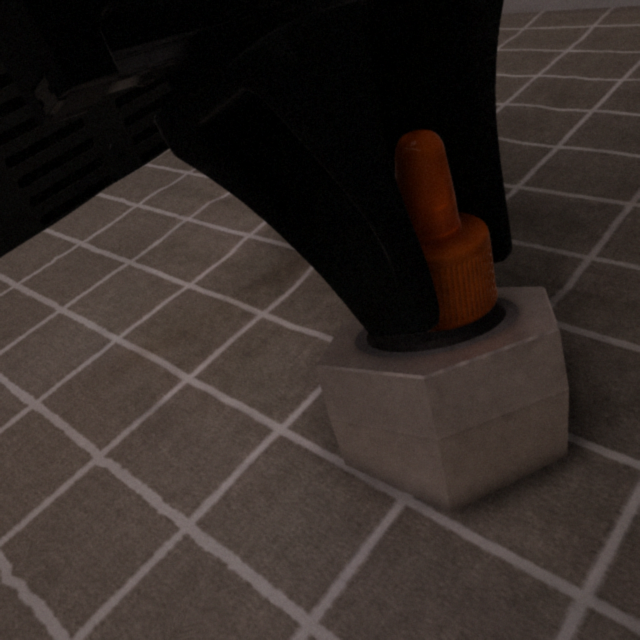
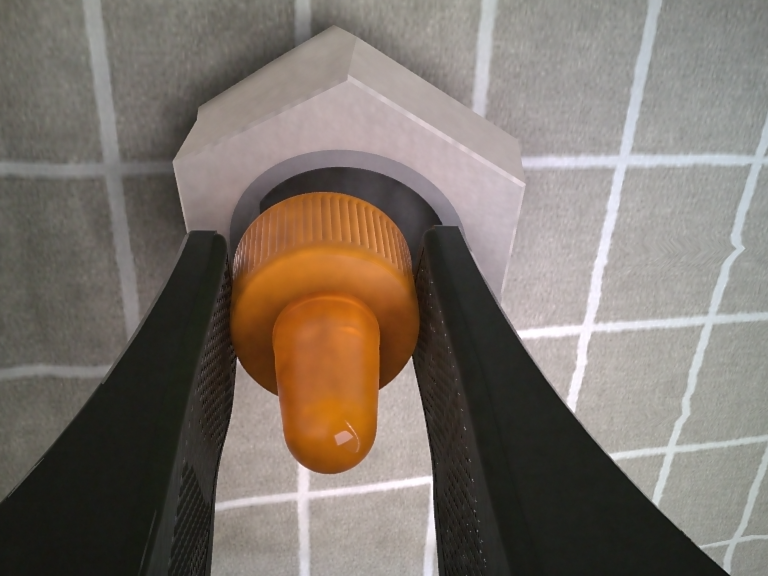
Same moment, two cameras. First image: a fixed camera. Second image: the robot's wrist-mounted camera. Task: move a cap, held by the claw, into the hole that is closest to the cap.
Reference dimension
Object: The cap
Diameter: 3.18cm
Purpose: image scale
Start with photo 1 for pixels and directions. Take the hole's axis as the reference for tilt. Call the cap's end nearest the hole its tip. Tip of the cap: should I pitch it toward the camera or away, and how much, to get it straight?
Toward, 15°
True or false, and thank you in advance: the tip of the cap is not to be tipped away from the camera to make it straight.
True
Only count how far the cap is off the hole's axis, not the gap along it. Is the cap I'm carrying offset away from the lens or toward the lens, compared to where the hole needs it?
It's offset away from the lens.
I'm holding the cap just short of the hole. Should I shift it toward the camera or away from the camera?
I should shift it toward the camera.
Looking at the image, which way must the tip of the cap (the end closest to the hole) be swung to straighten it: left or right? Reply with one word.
right
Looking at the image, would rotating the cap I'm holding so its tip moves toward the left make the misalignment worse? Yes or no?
Yes
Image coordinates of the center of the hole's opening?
[434, 323]
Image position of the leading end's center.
[437, 299]
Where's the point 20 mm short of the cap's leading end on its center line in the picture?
[429, 233]
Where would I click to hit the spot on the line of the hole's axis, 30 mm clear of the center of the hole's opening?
[410, 215]
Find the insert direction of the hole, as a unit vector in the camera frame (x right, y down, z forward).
[0.25, 0.93, 0.27]
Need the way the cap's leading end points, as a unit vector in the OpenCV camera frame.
[0.20, 0.83, 0.51]
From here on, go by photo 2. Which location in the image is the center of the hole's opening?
[347, 254]
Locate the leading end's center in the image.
[323, 273]
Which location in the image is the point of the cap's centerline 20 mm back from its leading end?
[327, 334]
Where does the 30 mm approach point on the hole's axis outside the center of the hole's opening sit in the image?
[327, 377]
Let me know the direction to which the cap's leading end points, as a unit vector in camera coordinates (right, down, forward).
[-0.11, -0.49, 0.87]
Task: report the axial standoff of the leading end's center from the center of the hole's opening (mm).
5.6
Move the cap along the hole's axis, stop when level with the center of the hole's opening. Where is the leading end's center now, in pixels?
[327, 254]
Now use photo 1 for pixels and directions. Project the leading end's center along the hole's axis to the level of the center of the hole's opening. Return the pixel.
[441, 318]
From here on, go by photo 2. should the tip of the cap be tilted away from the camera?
no
